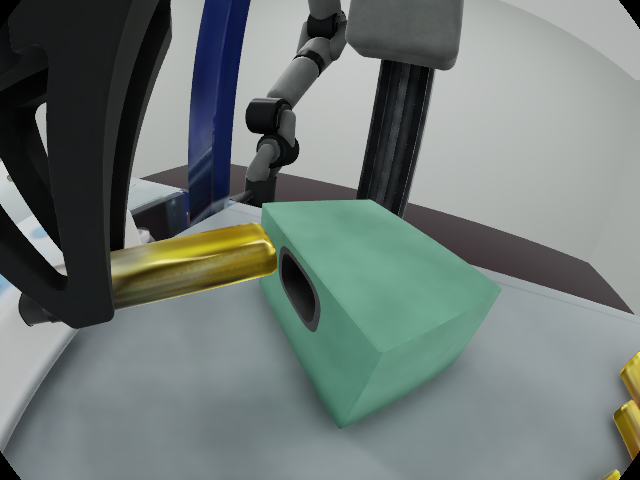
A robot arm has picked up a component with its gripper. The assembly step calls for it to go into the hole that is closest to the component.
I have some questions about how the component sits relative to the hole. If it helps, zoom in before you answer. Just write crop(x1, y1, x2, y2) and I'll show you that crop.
crop(0, 90, 340, 430)
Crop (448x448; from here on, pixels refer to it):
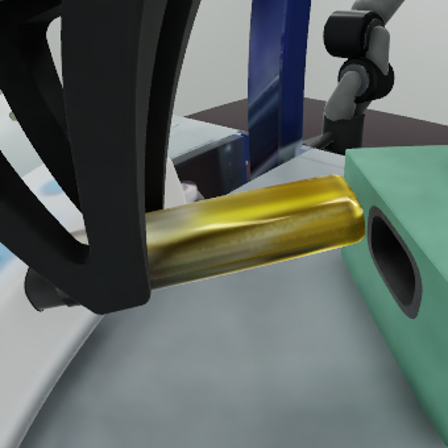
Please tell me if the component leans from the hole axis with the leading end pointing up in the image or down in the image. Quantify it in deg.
5° up
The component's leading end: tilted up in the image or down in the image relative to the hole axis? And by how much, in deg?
5° up
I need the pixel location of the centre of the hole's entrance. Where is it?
(390, 259)
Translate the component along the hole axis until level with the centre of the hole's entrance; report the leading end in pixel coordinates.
(380, 201)
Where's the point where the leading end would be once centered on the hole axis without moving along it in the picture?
(362, 264)
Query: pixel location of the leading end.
(353, 204)
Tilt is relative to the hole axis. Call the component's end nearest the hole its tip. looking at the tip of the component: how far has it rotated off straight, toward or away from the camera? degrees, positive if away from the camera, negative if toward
-3°
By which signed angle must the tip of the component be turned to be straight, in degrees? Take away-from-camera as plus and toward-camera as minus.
+3°
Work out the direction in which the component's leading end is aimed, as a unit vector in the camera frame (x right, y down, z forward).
[0.88, -0.20, 0.43]
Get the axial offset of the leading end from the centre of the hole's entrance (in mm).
6.8
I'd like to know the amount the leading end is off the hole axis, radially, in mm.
13.8
